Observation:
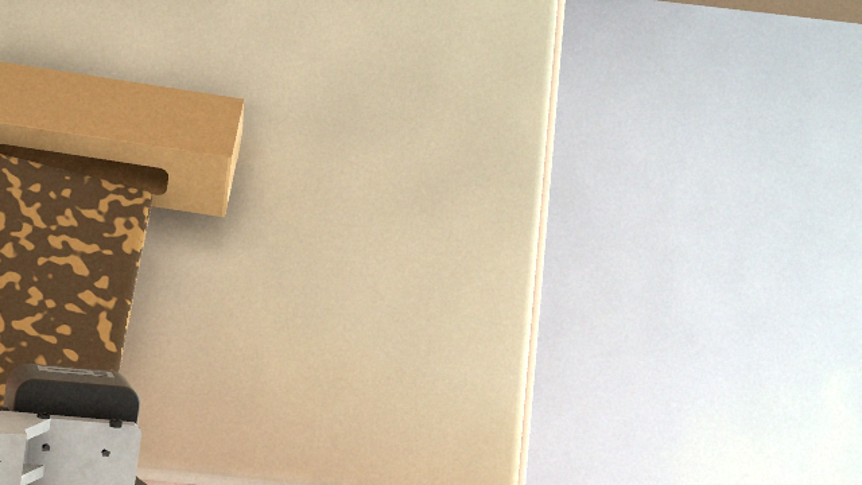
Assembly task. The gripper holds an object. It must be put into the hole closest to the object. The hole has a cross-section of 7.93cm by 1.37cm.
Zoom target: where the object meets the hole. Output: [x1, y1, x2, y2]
[0, 90, 330, 420]
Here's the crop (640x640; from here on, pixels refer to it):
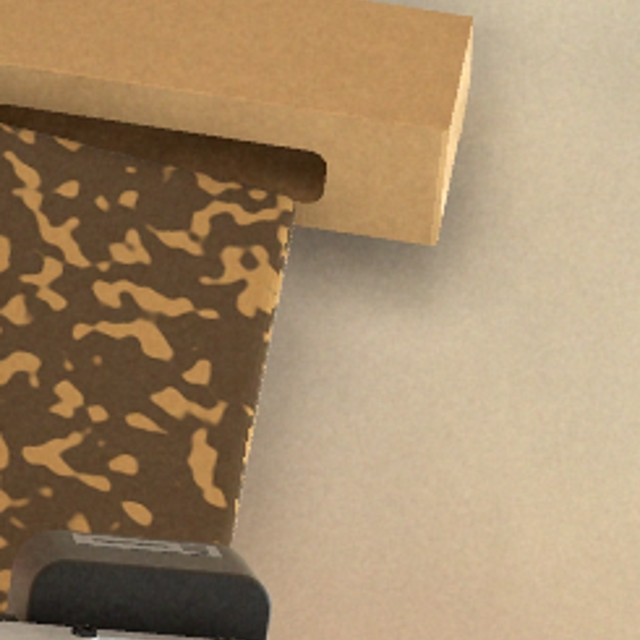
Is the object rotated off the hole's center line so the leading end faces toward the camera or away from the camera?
Toward
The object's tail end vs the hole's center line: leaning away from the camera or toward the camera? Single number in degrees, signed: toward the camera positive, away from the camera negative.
-15
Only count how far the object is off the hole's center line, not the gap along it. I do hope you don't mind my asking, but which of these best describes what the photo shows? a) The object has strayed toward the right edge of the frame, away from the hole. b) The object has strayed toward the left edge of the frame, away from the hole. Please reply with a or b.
b
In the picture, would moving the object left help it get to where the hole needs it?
No
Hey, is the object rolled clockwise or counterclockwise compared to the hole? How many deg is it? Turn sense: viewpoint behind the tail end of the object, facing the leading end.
9° clockwise
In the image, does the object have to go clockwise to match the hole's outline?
No.
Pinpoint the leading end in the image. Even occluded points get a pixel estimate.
(107, 160)
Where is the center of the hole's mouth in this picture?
(130, 149)
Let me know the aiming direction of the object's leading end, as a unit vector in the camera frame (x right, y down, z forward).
[0.12, -0.81, 0.57]
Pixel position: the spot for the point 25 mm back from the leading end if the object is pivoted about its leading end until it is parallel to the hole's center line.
(86, 238)
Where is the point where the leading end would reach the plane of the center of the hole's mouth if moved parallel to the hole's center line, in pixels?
(112, 144)
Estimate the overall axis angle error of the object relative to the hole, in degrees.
15
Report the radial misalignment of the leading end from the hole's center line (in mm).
4
